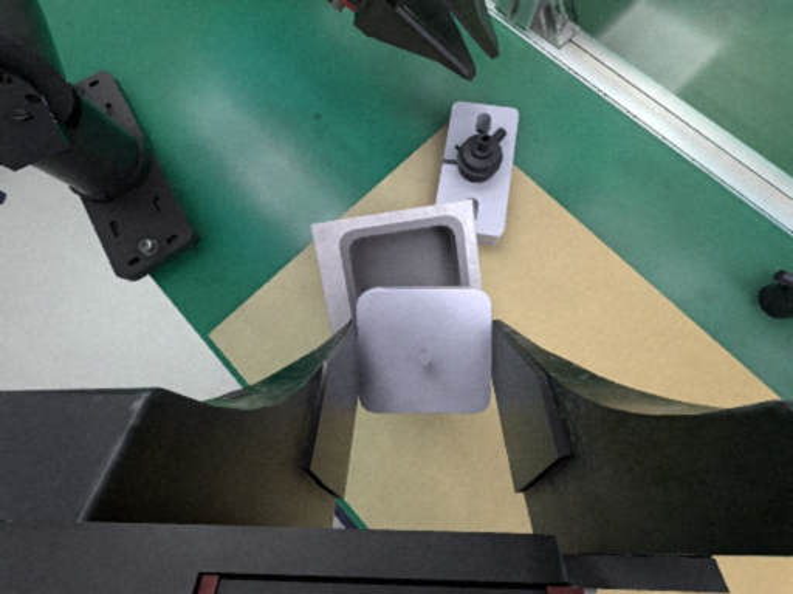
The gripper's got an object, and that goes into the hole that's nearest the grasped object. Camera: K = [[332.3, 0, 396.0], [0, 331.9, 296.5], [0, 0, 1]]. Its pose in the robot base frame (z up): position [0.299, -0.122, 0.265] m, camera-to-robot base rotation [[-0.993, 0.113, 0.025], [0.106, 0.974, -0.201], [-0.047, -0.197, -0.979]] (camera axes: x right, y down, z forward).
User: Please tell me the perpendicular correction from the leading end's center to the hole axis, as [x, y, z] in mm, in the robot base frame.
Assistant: [3.5, -23.9, 9.7]
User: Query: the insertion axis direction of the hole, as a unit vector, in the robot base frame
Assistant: [0.00, -0.38, -0.93]
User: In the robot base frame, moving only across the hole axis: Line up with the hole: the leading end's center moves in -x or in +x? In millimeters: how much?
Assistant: 3.5 mm +x
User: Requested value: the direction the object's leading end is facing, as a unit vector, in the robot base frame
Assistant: [-0.03, -0.28, -0.96]
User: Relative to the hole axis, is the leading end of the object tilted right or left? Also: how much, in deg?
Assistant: 2 degrees right
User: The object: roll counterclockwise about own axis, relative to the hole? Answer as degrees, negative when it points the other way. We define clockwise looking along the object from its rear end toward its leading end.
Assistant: -8
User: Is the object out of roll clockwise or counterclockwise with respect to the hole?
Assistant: clockwise
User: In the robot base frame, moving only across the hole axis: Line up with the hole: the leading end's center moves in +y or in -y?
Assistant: -y
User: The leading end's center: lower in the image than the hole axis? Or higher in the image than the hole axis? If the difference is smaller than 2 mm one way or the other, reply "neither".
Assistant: lower
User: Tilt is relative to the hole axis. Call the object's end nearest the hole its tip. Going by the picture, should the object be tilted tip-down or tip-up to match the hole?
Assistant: tip-up
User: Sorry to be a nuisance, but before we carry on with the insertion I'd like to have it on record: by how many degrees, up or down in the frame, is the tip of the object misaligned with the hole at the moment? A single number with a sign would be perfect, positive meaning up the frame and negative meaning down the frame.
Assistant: -6°
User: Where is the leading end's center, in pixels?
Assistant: (422, 341)
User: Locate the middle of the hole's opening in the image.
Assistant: (407, 281)
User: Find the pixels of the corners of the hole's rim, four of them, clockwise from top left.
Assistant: (346, 239), (453, 222), (465, 321), (363, 336)
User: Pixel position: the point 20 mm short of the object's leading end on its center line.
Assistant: (423, 351)
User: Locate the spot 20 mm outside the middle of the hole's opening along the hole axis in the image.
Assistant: (408, 286)
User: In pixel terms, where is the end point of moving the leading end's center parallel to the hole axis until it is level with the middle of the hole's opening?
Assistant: (418, 326)
